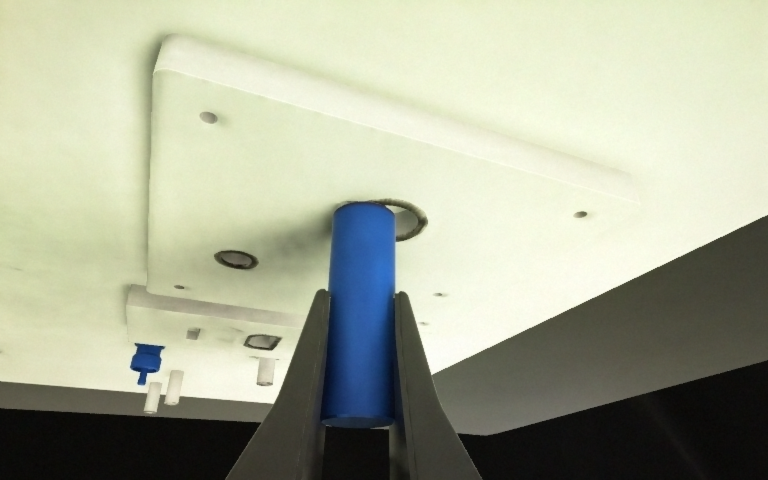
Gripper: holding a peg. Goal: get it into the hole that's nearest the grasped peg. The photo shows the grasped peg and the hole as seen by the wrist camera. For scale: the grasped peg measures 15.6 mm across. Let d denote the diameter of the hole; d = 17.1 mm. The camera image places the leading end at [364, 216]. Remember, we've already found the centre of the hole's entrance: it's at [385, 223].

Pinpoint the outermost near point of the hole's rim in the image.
[385, 205]

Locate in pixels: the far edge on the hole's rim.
[384, 239]

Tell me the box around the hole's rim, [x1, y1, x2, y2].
[351, 205, 418, 239]

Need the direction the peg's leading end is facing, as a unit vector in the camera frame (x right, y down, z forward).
[0.01, -0.88, 0.47]

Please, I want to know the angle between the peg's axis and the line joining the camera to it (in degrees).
59

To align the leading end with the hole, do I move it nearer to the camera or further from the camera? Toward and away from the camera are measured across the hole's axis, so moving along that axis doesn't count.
further

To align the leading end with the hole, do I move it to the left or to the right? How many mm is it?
5.3 mm right

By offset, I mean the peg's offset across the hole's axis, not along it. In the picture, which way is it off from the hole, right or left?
left

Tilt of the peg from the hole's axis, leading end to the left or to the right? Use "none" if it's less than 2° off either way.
none

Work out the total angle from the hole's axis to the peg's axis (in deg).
0
